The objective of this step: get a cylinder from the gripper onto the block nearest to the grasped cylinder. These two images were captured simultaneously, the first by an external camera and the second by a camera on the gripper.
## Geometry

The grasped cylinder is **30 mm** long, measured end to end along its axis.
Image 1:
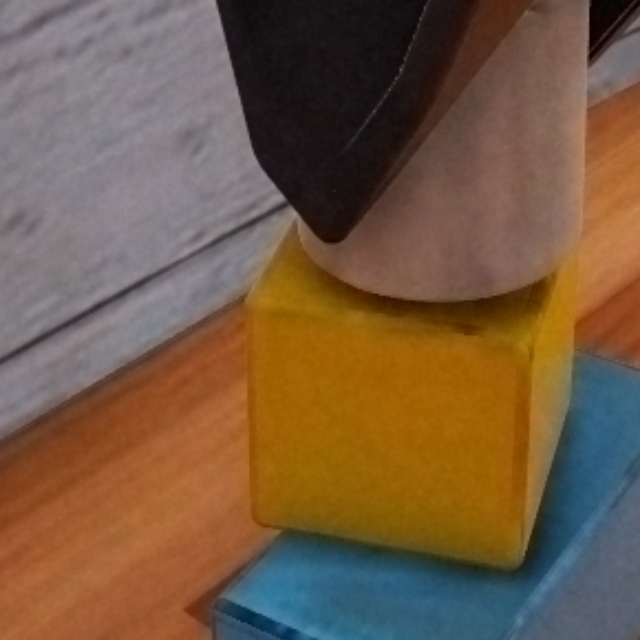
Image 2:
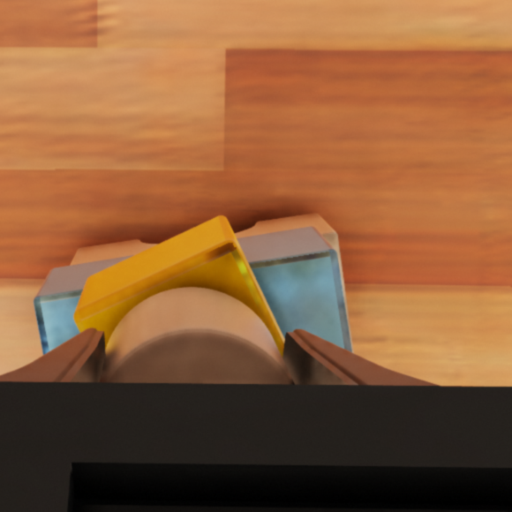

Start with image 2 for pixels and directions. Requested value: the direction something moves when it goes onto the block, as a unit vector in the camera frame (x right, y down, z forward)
[0.04, -0.11, 0.99]
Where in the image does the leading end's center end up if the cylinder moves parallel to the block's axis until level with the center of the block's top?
(190, 370)
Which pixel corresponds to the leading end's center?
(191, 374)
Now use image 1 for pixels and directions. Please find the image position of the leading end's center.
(439, 229)
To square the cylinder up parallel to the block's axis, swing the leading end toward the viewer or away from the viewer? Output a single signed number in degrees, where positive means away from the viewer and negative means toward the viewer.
2
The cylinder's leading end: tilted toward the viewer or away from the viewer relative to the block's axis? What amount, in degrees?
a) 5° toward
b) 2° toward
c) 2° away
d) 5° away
b
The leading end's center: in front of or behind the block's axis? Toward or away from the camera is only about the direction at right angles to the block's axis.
In front
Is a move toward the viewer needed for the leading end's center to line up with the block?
No
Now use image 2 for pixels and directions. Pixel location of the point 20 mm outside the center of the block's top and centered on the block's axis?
(192, 396)
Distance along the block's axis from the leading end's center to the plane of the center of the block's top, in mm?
2.1 mm
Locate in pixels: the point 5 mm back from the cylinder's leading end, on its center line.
(192, 382)
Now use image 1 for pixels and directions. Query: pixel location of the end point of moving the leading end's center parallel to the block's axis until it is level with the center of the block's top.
(439, 247)
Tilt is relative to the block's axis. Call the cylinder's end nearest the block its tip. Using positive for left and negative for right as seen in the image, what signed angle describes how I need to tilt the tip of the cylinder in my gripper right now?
2°
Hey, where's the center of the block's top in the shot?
(420, 239)
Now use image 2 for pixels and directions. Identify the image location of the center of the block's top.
(189, 356)
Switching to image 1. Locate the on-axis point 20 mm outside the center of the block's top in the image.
(423, 68)
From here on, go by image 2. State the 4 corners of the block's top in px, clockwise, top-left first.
(69, 315), (234, 238), (309, 396), (146, 470)
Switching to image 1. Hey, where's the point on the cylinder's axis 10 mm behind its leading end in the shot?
(439, 143)
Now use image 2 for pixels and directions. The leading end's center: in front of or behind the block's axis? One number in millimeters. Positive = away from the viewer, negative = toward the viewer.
2.3
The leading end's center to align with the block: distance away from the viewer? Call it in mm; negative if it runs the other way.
-2.3
